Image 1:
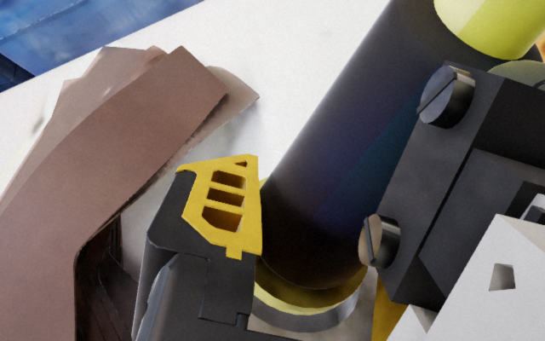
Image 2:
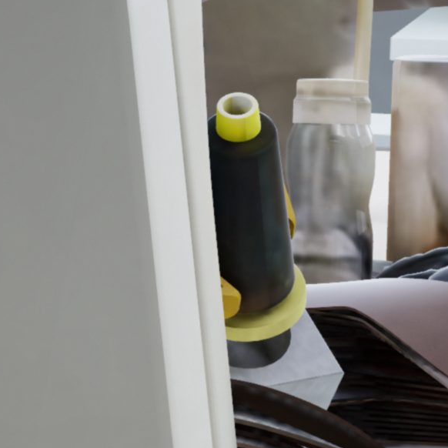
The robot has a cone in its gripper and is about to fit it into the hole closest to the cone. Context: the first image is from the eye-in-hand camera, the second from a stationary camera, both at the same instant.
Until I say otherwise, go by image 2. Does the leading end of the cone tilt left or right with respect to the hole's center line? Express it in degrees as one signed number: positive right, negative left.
19
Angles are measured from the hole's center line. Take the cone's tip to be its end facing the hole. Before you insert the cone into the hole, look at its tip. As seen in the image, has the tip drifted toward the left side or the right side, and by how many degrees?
The right side, 19 degrees
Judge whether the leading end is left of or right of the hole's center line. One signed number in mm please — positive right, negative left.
2
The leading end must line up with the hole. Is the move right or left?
Left
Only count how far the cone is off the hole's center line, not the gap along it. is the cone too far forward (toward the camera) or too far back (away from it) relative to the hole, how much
too far back, 2 mm
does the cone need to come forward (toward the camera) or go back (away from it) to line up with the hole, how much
forward, 2 mm
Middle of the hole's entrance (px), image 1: (293, 270)
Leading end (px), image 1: (296, 243)
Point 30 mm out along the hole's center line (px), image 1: (310, 222)
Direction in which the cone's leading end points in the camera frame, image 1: [-0.29, 0.54, 0.79]
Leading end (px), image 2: (247, 300)
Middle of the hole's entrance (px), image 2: (234, 323)
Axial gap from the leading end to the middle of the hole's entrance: 16 mm
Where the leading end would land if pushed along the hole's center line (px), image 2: (238, 321)
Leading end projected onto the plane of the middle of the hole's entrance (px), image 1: (288, 267)
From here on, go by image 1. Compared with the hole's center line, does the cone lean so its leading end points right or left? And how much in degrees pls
11 deg left
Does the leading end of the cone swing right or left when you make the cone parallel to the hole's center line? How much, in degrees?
11 deg right
